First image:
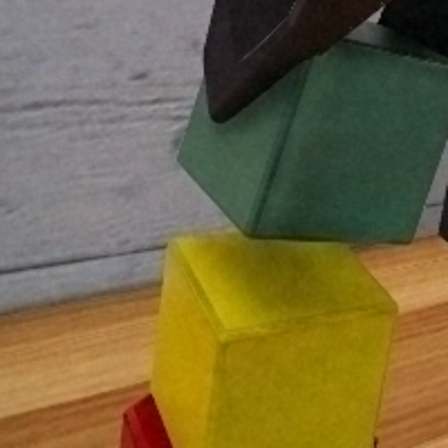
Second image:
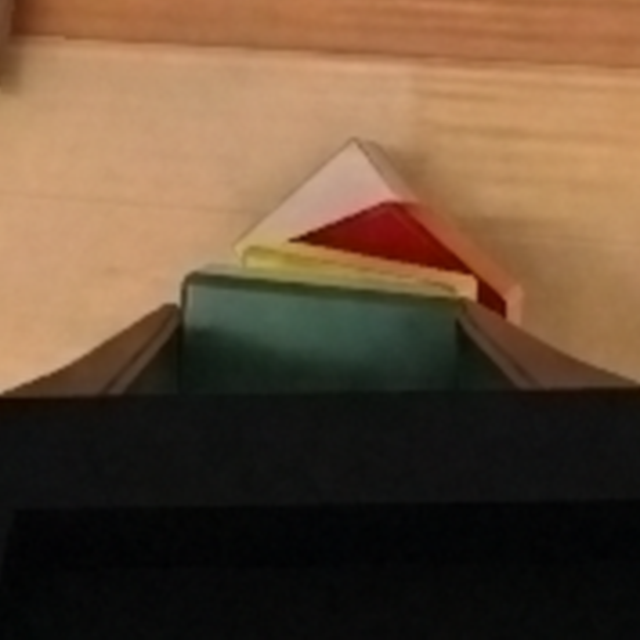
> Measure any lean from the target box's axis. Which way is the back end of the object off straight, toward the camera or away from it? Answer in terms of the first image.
Away from the camera, by 7°.
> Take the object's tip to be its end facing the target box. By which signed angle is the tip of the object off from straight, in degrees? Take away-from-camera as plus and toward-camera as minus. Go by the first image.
-7°
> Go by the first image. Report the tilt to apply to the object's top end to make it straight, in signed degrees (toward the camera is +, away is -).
+7°
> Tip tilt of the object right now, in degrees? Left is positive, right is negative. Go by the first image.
+10°
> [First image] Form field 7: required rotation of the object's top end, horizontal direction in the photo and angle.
Left, 10°
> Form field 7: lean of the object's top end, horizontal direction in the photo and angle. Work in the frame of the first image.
Right, 10°
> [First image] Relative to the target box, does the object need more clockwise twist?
Yes.
